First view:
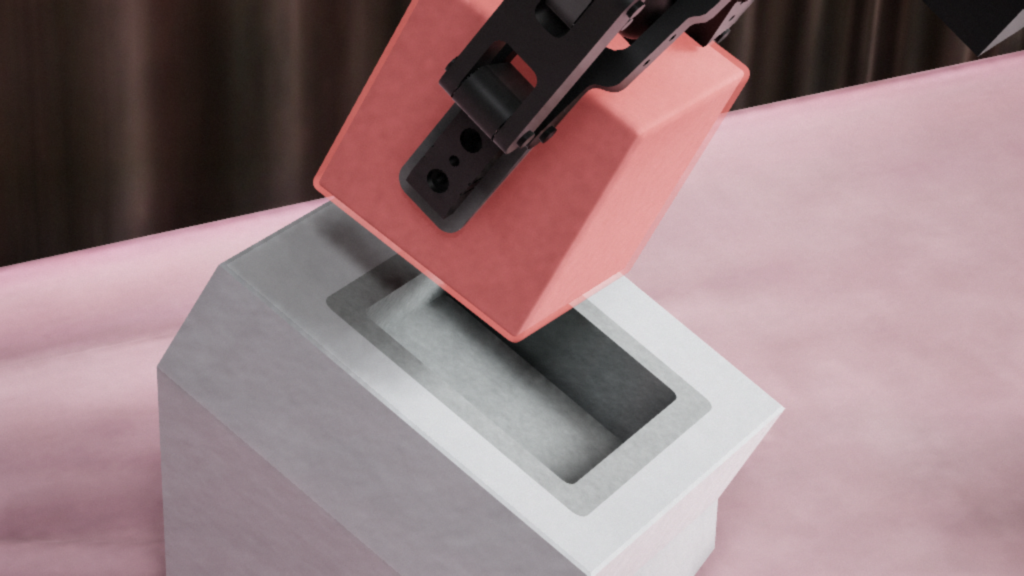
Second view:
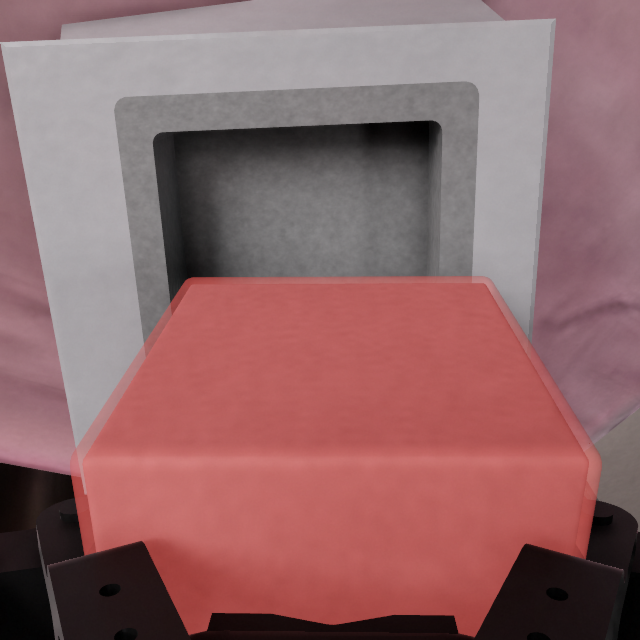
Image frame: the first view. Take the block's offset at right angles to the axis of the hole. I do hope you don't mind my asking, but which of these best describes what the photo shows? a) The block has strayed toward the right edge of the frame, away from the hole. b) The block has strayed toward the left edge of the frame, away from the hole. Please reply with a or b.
b
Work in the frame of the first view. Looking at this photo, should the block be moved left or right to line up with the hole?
It should be moved right.
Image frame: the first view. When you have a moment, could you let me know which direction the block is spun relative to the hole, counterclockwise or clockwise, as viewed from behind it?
Clockwise
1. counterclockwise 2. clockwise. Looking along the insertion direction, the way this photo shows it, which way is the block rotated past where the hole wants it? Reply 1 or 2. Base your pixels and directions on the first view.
2
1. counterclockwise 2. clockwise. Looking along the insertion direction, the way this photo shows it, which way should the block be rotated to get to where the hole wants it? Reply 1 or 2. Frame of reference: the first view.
1
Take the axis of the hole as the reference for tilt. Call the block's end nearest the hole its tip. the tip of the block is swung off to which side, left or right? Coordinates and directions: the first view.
right
